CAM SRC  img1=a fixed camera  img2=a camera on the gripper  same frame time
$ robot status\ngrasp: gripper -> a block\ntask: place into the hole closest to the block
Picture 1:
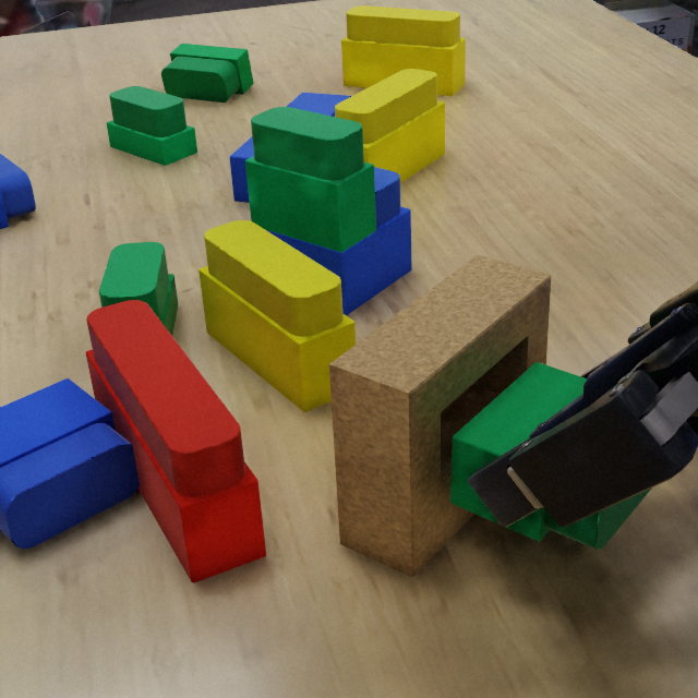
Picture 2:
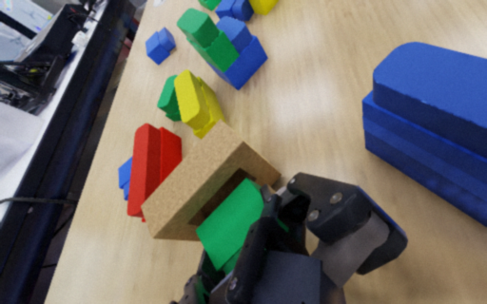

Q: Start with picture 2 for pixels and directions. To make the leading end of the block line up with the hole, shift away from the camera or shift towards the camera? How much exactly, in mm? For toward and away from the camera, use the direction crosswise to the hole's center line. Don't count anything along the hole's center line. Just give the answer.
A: Towards, 7.9 mm
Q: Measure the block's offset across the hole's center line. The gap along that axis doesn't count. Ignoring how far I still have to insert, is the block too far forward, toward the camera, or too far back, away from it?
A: It's too far back.
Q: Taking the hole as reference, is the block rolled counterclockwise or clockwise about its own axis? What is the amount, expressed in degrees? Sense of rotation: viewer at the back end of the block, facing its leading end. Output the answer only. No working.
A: Clockwise, 1°
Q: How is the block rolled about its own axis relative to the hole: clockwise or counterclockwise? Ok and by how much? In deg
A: Clockwise, 1°
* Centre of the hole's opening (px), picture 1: [485, 407]
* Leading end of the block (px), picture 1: [494, 430]
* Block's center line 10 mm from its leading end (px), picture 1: [517, 438]
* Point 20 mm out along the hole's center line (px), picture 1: [531, 423]
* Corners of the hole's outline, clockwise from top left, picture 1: [440, 412], [528, 335], [525, 403], [440, 484]
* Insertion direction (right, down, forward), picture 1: [-0.80, -0.28, 0.53]
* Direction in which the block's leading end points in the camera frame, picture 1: [-0.80, -0.30, 0.52]
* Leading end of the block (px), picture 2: [230, 207]
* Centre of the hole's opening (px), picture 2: [223, 200]
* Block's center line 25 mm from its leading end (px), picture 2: [245, 229]
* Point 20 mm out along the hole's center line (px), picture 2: [235, 217]
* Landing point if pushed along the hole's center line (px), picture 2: [227, 203]
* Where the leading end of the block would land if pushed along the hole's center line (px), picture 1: [483, 426]
